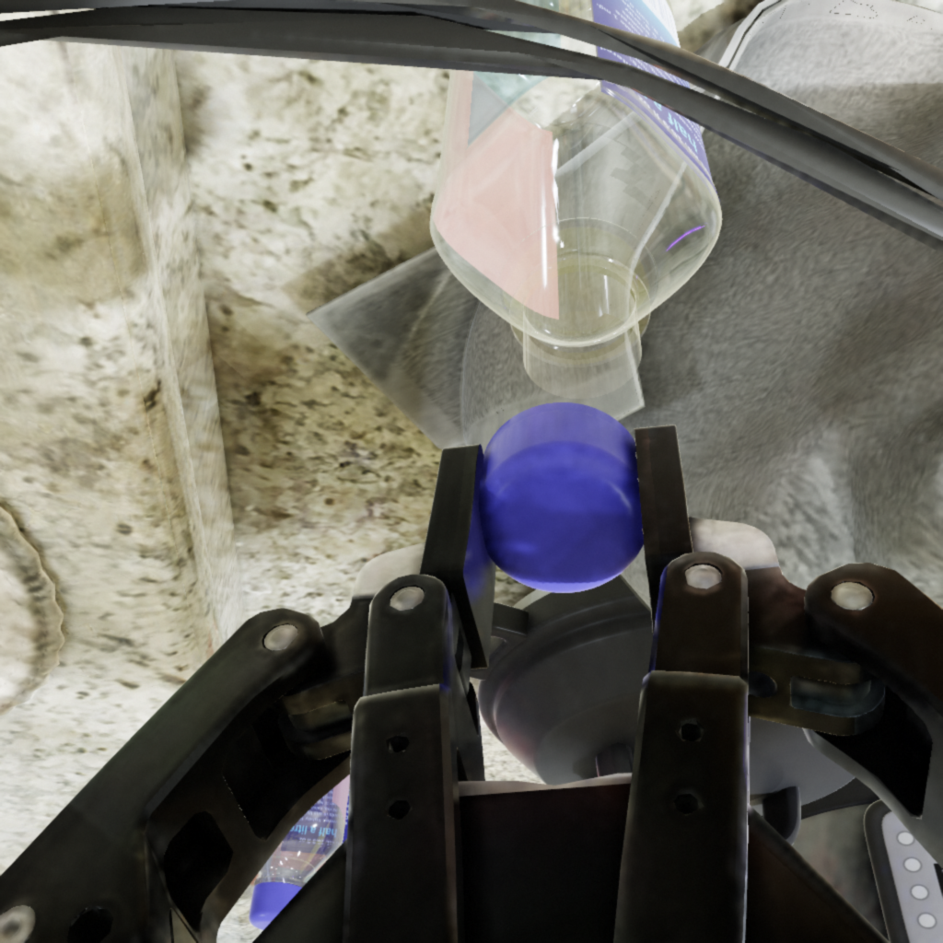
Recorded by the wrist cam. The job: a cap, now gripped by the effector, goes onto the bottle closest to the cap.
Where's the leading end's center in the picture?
[561, 475]
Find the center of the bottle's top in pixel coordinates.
[582, 357]
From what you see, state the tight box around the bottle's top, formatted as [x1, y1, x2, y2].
[522, 311, 642, 399]
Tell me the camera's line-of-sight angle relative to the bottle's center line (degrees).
42°
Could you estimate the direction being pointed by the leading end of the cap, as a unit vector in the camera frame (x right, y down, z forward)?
[0.08, -0.47, 0.88]
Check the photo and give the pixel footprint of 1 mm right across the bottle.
4.7
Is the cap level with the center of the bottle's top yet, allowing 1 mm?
No
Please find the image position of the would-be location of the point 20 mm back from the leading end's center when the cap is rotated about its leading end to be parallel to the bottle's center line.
[563, 561]
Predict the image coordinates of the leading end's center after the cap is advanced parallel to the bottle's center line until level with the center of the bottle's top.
[558, 357]
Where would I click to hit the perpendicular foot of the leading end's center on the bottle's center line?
[587, 475]
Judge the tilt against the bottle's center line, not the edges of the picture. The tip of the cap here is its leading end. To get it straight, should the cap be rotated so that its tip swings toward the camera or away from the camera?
Toward the camera
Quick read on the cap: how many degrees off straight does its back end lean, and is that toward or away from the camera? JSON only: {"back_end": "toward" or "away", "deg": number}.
{"back_end": "toward", "deg": 21}
